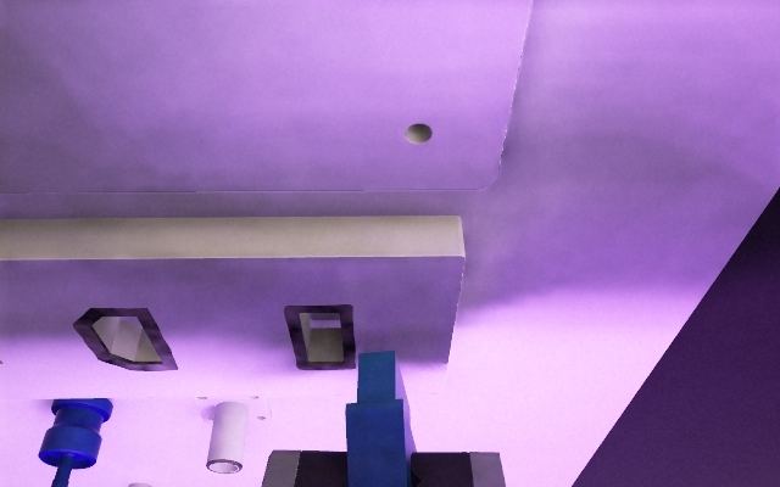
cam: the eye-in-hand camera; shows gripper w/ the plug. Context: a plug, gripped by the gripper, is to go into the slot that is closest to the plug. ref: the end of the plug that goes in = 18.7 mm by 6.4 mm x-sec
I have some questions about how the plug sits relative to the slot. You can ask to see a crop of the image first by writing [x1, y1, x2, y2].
[280, 207, 560, 487]
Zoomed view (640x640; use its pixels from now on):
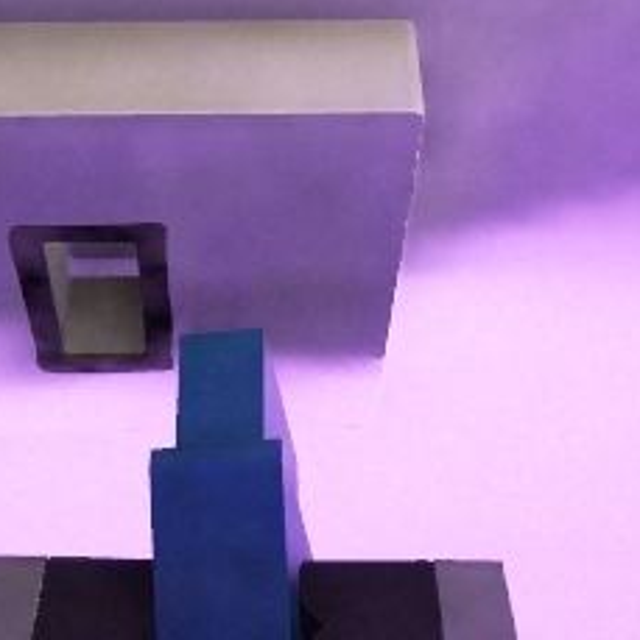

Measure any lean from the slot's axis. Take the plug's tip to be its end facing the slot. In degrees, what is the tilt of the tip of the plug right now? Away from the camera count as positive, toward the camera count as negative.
+8°

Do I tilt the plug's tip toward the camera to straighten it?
Yes.

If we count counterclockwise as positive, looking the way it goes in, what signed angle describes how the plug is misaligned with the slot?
10°

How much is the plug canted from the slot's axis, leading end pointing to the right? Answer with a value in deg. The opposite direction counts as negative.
+2

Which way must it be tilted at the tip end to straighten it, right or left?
left

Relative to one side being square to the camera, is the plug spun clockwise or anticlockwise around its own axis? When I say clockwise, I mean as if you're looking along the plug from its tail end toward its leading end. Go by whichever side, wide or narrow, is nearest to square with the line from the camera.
Anticlockwise

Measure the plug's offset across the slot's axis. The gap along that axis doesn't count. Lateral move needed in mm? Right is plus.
-11.8 mm

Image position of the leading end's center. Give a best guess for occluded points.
(241, 402)

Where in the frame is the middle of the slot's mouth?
(97, 304)

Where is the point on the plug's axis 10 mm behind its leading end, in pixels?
(240, 515)

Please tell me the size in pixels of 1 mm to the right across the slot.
12.1

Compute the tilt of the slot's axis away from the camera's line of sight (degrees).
60

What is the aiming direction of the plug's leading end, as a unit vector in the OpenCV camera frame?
[0.00, -0.69, 0.73]

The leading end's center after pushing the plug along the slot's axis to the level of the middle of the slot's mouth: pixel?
(240, 304)
